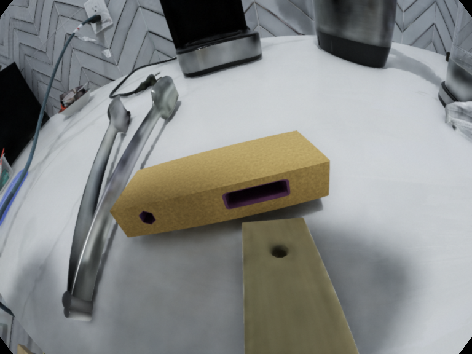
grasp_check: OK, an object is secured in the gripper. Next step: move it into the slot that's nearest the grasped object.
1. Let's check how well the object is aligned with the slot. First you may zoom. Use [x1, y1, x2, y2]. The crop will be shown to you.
[50, 64, 340, 354]
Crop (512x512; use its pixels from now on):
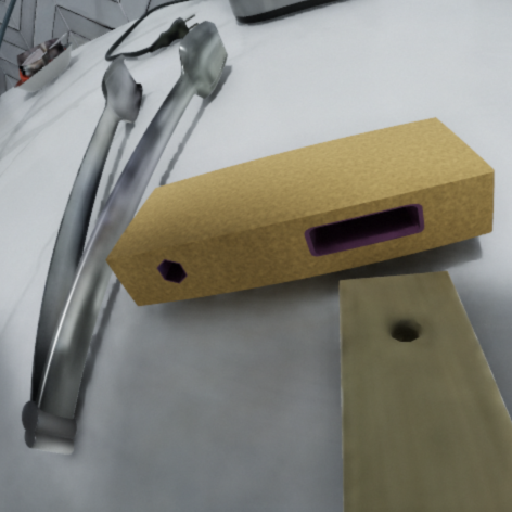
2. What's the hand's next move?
Tilt the object's tail end 14° away from the camera, pivoting on its leading end. Turn it 9° counterclockwise, as seen from its tail end. Shift the object 3.0 mm left and 7.9 mm towards the camera. Then push it straight in.
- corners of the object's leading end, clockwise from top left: (339, 275), (448, 268), (446, 292), (340, 299)
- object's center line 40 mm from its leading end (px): (429, 430)
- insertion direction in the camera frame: [-0.06, -0.50, 0.87]
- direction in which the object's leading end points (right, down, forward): [0.04, -0.29, 0.96]
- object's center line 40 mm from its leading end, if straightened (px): (442, 454)
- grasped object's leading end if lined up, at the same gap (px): (374, 264)
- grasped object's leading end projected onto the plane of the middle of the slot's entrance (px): (384, 251)
